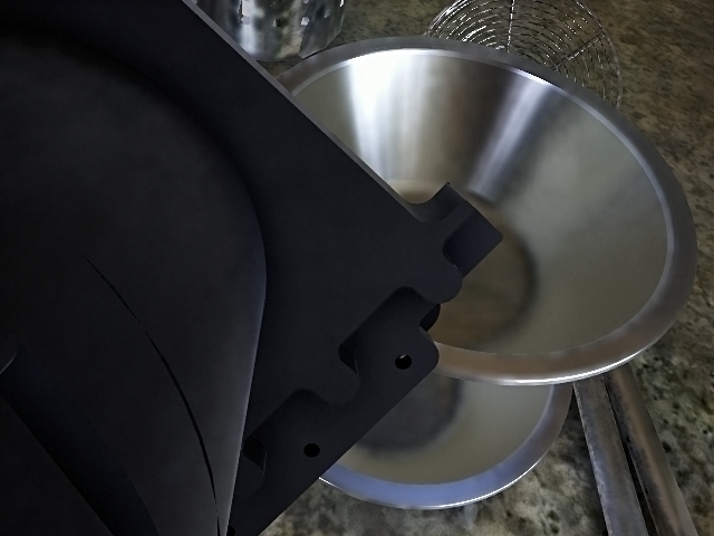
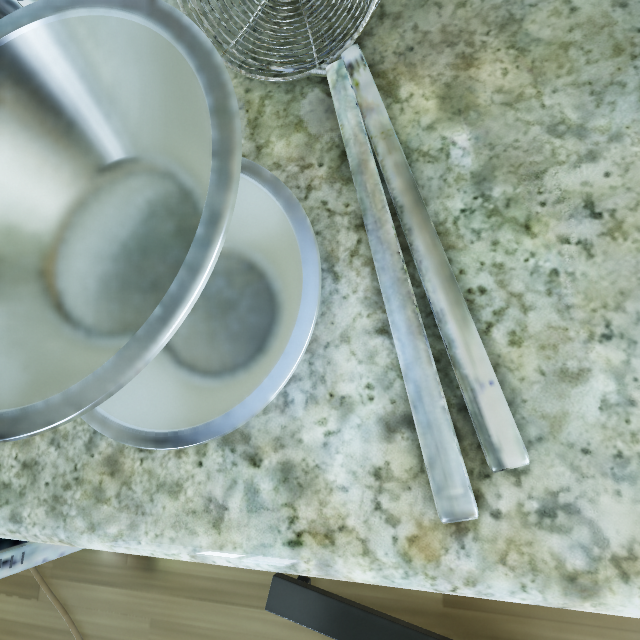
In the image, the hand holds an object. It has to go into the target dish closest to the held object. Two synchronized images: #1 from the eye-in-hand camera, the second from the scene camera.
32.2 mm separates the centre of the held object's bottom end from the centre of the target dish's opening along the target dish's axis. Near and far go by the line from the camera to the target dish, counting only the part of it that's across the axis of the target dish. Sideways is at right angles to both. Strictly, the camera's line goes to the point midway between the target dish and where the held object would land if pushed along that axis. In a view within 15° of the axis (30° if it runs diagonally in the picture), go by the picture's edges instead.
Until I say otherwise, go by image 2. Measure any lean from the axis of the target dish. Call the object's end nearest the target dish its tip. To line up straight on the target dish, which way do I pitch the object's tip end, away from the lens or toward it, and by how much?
Away from the lens, 2°

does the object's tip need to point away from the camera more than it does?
yes

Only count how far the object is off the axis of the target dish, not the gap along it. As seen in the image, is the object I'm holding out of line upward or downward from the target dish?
upward

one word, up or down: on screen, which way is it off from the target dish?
up

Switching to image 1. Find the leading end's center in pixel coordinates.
(432, 266)

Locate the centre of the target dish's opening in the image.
(404, 325)

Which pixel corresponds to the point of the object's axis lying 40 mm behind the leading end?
(463, 190)

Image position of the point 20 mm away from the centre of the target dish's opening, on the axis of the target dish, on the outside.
(417, 297)

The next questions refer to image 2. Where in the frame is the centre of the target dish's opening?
(170, 289)

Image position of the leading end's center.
(129, 251)

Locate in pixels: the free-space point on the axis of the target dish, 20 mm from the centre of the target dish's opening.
(143, 276)

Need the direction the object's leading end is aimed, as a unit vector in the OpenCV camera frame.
[0.28, 0.21, 0.94]

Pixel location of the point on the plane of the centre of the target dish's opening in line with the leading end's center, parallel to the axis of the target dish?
(174, 276)

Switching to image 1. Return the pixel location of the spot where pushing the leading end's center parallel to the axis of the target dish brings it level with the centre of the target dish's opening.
(411, 313)
